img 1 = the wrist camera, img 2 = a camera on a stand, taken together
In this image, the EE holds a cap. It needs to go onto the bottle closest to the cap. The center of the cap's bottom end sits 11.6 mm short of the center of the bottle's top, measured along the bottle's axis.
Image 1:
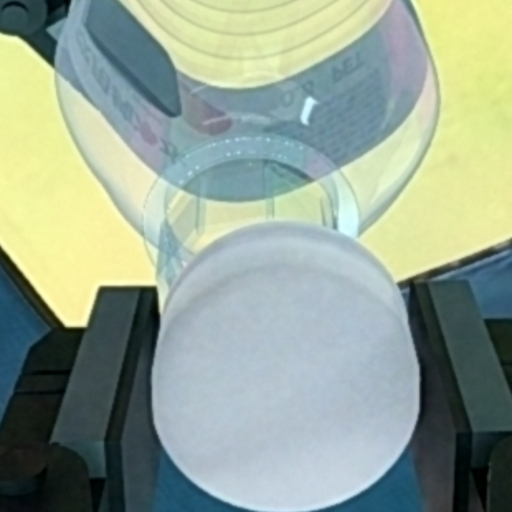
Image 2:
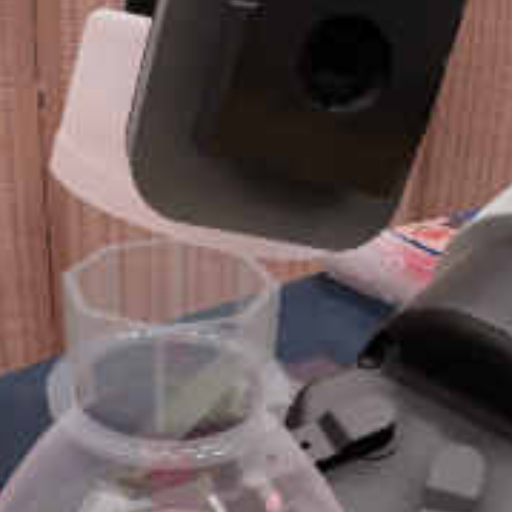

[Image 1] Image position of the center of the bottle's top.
(253, 293)
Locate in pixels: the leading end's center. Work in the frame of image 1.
(284, 336)
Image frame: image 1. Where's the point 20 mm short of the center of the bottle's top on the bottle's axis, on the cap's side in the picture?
(253, 393)
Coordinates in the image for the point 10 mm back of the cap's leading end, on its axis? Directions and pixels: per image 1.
(285, 372)
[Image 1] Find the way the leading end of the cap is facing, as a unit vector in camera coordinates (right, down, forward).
[-0.05, -0.32, 0.95]
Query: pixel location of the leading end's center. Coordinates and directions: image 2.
(195, 196)
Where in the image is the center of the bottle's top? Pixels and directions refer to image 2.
(170, 277)
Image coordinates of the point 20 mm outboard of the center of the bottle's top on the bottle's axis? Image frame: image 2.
(174, 113)
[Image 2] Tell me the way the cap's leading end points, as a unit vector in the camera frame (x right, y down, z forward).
[-0.28, 0.85, 0.44]
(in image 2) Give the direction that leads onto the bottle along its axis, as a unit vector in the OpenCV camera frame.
[-0.03, 0.87, 0.50]
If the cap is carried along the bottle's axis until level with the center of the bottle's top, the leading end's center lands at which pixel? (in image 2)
(191, 291)
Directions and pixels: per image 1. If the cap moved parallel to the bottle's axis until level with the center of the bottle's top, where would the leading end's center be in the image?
(282, 281)
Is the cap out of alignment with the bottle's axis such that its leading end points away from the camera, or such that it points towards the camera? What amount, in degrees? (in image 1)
14 deg away
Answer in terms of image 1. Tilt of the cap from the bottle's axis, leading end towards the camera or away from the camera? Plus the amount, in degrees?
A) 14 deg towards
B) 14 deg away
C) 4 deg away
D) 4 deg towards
B
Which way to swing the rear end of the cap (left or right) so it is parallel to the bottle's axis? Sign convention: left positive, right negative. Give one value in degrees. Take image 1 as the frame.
0
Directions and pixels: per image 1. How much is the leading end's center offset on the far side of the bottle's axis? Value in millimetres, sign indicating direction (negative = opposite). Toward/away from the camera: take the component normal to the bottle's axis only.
-2.0
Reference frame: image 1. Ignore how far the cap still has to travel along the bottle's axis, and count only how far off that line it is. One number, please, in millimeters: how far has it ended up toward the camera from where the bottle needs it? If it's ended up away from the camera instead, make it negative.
+2.0 mm
